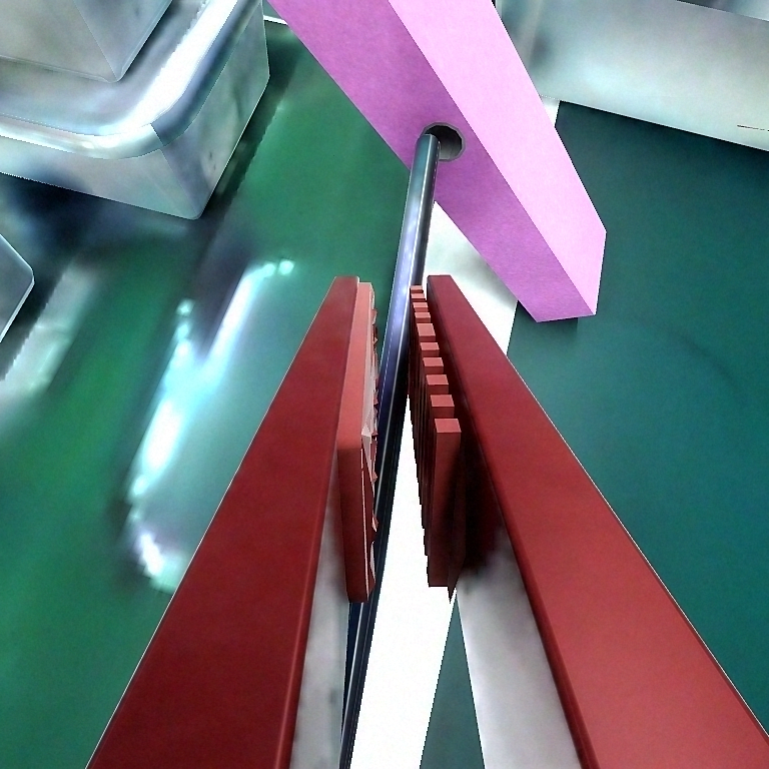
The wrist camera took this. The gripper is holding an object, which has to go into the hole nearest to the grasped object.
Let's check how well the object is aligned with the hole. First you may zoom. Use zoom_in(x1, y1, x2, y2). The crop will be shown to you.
zoom_in(350, 50, 550, 250)
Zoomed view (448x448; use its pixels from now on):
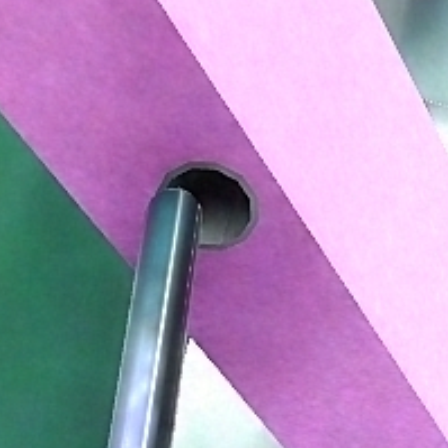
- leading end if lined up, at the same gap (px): [201, 224]
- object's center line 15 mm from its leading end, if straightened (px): [139, 323]
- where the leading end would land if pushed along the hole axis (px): [180, 188]
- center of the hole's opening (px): [206, 208]
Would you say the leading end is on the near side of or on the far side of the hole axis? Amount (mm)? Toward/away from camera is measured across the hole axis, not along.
near side, 1.3 mm
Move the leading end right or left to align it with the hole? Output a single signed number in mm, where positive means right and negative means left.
3.1
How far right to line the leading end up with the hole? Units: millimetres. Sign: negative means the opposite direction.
3.1
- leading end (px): [175, 204]
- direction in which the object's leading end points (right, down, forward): [0.14, -0.93, 0.33]
